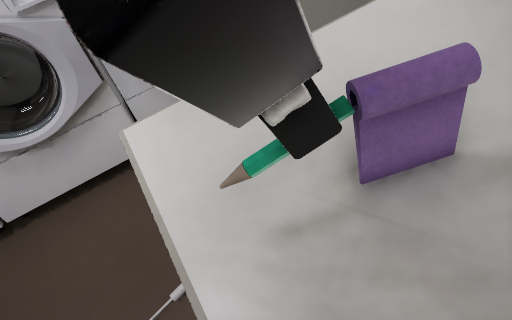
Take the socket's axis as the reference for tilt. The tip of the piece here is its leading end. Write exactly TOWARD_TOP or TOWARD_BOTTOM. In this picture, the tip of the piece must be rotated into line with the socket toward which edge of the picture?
TOWARD_BOTTOM

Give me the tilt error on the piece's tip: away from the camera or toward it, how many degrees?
Toward the camera, 11°

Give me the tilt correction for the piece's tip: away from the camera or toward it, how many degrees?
Away from the camera, 11°

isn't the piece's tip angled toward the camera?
yes
